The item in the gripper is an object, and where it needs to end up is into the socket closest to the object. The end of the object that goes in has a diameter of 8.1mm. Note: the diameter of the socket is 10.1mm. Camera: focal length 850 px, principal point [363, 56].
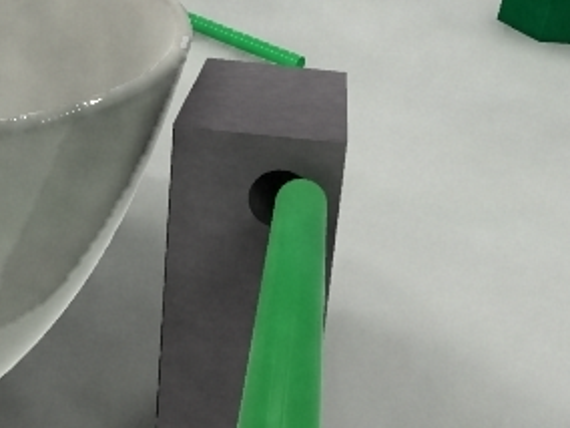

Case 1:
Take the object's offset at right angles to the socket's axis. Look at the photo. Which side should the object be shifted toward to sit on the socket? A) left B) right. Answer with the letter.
A
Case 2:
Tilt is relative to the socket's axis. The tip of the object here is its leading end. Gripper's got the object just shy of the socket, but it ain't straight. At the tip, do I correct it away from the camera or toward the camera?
Toward
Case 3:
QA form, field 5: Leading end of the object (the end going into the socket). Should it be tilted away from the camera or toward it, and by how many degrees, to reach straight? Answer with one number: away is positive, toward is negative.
-3°
